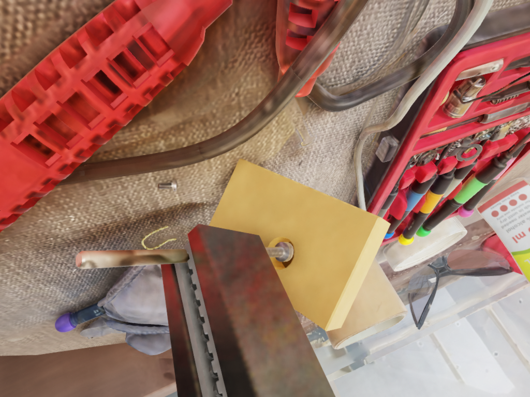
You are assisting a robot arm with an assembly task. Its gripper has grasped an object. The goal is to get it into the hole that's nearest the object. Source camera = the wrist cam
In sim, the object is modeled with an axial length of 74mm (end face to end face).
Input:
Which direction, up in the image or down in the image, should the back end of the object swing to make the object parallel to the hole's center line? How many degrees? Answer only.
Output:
7° up
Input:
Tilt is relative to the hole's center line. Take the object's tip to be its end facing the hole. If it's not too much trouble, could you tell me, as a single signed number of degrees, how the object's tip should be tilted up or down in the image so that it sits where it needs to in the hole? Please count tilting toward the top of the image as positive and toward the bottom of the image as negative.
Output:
-7°
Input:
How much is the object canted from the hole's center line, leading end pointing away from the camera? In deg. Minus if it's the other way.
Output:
-4
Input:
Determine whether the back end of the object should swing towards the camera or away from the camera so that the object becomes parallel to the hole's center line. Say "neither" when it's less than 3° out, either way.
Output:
Towards
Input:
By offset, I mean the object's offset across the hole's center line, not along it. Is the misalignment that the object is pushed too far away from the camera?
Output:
No
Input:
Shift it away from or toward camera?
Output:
Away
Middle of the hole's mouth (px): (280, 253)
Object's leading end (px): (287, 251)
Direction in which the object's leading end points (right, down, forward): [0.62, 0.10, 0.78]
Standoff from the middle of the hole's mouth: 6.2 mm
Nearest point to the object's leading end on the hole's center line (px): (271, 251)
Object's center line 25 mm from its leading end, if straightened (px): (247, 243)
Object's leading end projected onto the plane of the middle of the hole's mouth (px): (295, 253)
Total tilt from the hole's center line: 9°
